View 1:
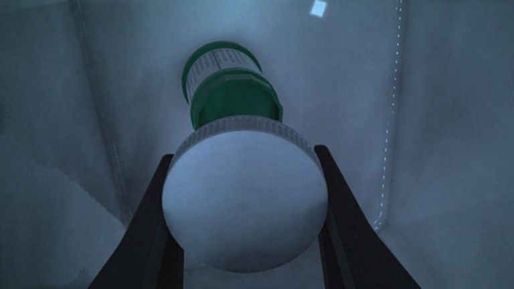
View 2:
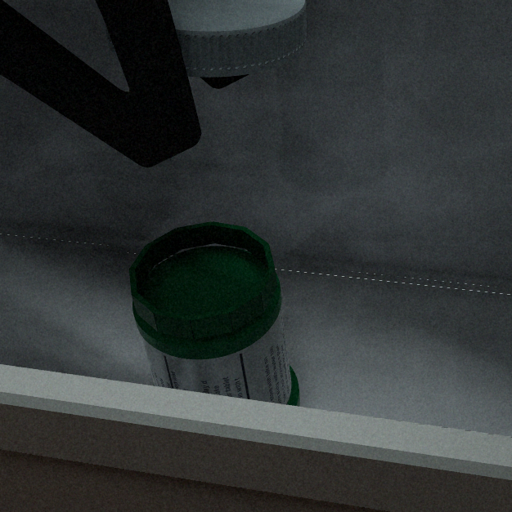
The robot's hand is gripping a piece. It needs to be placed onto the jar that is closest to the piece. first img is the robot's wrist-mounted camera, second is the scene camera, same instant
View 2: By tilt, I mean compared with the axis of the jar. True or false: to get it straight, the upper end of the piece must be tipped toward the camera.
True

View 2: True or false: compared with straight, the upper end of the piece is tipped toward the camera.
False

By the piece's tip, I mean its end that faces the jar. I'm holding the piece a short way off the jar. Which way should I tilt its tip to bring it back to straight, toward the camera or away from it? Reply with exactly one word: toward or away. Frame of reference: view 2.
away

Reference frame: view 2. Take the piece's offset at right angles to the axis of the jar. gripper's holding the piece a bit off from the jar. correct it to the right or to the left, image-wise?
to the left

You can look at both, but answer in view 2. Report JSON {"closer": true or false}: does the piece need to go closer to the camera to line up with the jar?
{"closer": true}

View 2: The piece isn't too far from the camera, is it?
Yes, it is.

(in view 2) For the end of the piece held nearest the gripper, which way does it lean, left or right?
right

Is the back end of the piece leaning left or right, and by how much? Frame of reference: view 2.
Right, 8°
